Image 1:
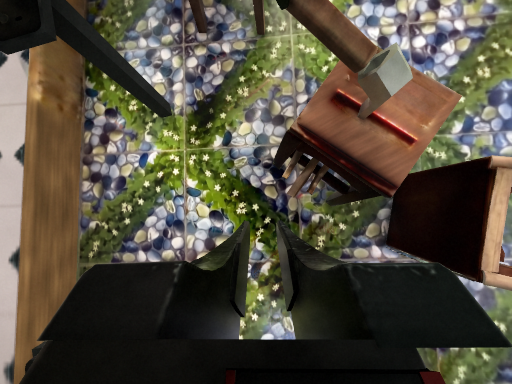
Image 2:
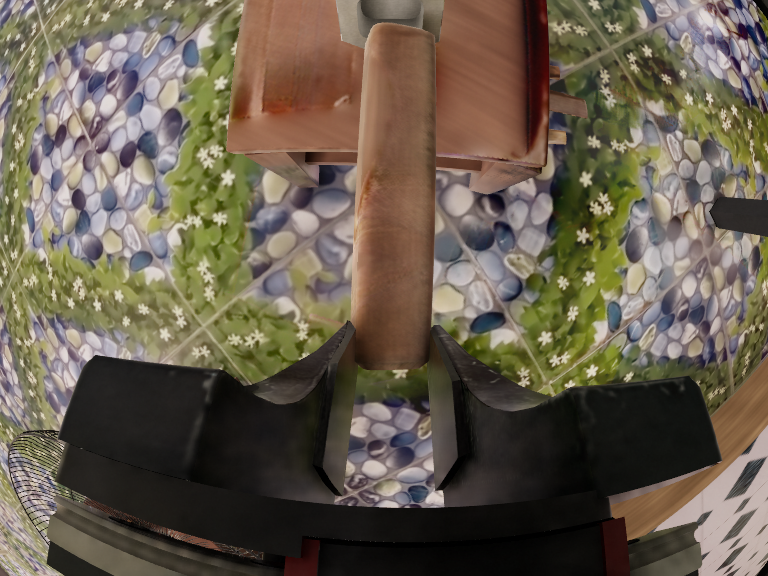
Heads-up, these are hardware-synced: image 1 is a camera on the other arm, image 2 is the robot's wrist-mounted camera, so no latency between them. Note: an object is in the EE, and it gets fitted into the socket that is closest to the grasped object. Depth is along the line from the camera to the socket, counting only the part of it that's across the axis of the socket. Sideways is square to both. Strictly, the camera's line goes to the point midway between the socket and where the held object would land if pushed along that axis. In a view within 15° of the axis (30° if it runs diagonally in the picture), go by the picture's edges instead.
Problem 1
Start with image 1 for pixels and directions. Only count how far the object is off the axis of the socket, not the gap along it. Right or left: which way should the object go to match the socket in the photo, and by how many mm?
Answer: Right, 7.4 mm

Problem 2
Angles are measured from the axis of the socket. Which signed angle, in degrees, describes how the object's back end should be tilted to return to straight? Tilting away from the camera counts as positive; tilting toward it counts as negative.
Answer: -9°

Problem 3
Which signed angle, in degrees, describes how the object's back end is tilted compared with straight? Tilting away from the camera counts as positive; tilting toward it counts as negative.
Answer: +9°

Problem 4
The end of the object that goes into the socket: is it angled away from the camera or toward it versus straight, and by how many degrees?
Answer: Toward the camera, 9°

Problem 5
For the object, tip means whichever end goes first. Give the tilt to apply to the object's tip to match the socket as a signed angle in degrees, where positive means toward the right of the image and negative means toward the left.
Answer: -10°

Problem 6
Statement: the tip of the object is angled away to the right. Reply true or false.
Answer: true

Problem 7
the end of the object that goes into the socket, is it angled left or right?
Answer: right
